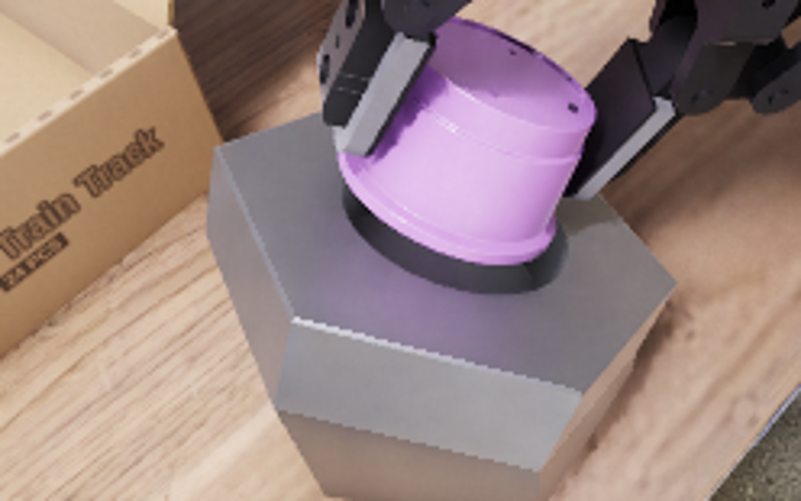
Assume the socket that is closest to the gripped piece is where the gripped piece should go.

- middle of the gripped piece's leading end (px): (448, 188)
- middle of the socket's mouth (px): (458, 216)
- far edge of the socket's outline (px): (476, 162)
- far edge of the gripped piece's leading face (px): (465, 141)
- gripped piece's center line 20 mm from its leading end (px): (480, 121)
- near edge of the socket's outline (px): (437, 284)
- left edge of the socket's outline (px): (346, 176)
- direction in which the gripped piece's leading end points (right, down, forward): [-0.41, 0.70, 0.59]
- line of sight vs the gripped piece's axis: 61°
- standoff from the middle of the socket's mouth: 5.0 mm
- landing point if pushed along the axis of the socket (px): (443, 204)
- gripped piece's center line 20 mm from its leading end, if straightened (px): (471, 118)
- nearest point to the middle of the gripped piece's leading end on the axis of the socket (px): (464, 200)
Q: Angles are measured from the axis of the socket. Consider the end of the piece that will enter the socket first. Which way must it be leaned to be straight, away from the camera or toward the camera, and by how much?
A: Away from the camera, 2°
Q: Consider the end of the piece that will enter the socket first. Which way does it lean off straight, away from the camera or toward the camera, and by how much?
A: Toward the camera, 2°
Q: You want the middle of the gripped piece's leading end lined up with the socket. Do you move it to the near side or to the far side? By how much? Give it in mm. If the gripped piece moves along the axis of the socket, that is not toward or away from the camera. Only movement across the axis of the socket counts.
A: 2.8 mm to the near side
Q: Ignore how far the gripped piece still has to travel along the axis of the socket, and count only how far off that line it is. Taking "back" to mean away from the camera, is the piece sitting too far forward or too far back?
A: too far back
